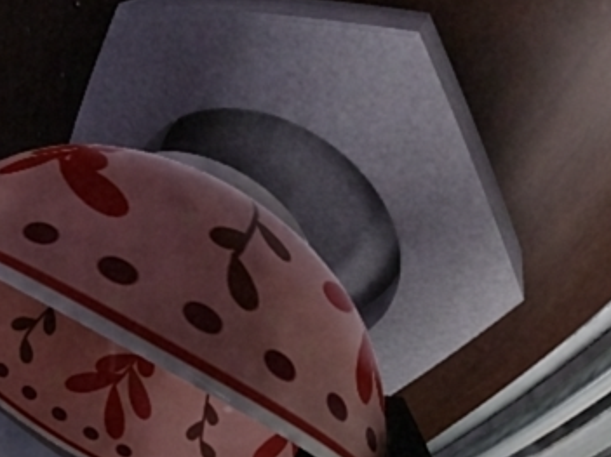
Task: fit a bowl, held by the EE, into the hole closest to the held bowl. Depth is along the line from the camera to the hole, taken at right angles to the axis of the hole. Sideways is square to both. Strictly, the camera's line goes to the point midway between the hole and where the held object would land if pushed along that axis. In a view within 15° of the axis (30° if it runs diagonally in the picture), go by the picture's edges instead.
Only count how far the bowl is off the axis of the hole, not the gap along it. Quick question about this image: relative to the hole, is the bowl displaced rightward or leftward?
It's displaced leftward.
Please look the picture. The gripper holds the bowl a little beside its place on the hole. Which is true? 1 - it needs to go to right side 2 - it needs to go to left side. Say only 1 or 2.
1
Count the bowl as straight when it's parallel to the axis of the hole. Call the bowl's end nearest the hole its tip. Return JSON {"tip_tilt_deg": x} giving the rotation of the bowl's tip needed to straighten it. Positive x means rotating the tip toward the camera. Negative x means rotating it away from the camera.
{"tip_tilt_deg": -9}
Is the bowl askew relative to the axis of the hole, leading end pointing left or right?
left
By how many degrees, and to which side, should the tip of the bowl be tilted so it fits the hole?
7° to the right
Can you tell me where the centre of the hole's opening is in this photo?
(253, 247)
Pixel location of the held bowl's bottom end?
(207, 238)
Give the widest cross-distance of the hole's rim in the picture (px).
292
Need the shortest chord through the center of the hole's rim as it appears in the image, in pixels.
215
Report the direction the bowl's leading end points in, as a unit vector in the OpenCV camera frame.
[0.22, -0.62, 0.75]
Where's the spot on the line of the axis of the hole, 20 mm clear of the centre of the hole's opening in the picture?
(222, 294)
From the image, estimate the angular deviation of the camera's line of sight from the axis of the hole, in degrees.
44
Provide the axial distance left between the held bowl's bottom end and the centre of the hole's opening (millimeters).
7
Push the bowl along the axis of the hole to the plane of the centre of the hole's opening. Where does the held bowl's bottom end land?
(220, 222)
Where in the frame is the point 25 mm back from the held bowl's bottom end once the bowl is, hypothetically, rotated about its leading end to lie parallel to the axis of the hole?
(158, 300)
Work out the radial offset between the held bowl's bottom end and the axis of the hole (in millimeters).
11
